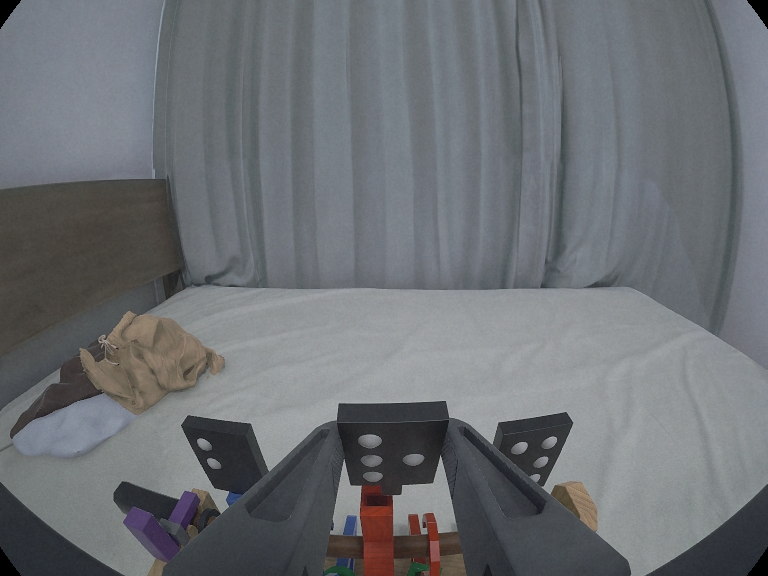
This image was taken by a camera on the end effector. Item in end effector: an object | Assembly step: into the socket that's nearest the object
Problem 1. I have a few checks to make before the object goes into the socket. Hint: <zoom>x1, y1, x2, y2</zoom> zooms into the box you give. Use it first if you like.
<zoom>340, 430, 470, 560</zoom>
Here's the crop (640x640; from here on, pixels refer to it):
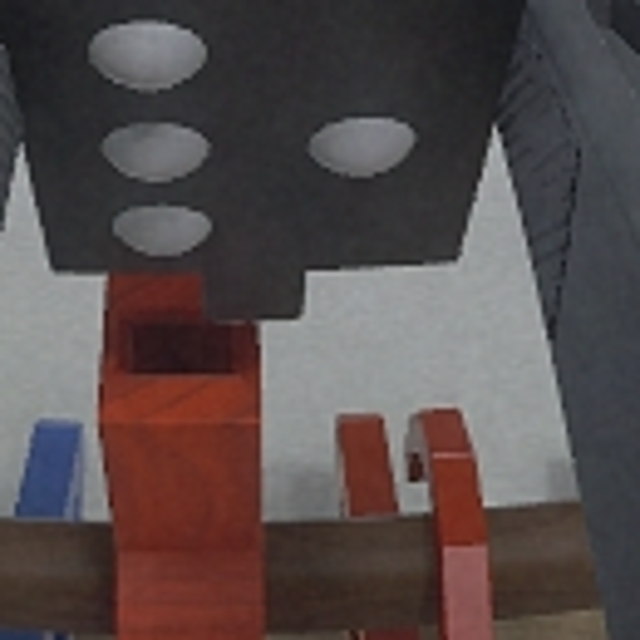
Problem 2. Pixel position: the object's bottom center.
[252, 306]
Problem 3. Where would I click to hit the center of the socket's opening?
[180, 342]
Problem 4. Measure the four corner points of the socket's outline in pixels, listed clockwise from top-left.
[125, 312], [237, 312], [238, 372], [122, 373]
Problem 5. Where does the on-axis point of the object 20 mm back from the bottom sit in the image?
[254, 206]
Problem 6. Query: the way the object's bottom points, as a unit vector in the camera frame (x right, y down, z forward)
[0.01, 0.86, 0.51]
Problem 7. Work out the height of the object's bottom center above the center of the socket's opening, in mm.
10.9 mm
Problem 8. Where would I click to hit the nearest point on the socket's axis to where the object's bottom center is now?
[176, 271]
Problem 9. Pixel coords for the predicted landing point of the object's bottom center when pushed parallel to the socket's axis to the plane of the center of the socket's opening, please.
[253, 377]
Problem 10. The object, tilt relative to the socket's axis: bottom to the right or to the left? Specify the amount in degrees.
0°
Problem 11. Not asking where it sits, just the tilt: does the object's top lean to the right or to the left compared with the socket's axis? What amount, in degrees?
0°
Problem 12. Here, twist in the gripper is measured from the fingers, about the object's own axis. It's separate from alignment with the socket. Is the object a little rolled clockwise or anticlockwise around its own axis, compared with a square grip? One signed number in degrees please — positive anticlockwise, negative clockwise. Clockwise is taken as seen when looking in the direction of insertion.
+1
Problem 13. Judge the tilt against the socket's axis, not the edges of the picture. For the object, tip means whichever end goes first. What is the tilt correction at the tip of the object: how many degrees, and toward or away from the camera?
15° toward the camera
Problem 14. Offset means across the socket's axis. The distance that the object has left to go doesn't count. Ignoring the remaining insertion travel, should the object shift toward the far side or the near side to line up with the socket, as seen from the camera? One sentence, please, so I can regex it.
It should shift toward the far side.
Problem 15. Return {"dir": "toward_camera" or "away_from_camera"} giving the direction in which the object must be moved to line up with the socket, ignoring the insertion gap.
{"dir": "away_from_camera"}
